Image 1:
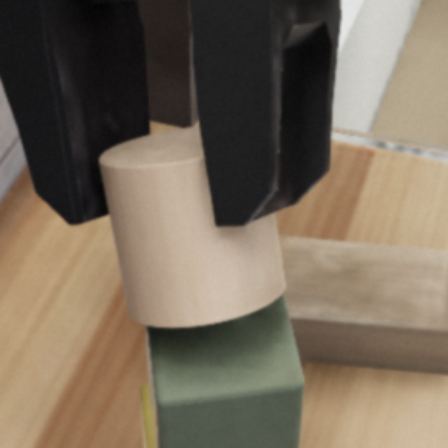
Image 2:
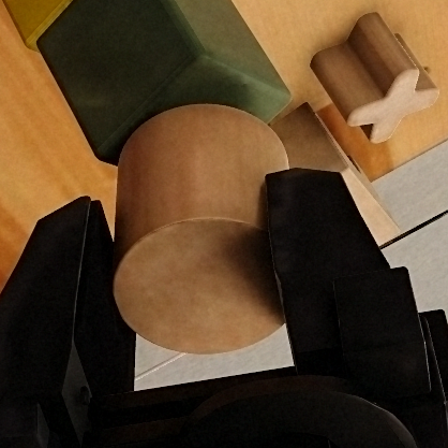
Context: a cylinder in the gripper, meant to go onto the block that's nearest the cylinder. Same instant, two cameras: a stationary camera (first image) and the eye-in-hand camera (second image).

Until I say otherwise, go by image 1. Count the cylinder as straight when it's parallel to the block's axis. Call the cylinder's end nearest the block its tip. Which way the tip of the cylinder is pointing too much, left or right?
It points too much to the right.
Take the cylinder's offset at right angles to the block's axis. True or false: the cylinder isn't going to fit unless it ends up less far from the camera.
True
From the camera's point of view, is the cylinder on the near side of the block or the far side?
The far side.
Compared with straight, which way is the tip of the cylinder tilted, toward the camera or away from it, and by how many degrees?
Toward the camera, 27.4°
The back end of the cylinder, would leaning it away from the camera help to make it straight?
No
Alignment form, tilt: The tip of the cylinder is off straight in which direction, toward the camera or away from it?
The tip is off straight by 27.4° toward the camera.
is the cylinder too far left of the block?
yes
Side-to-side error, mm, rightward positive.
-2.6 mm
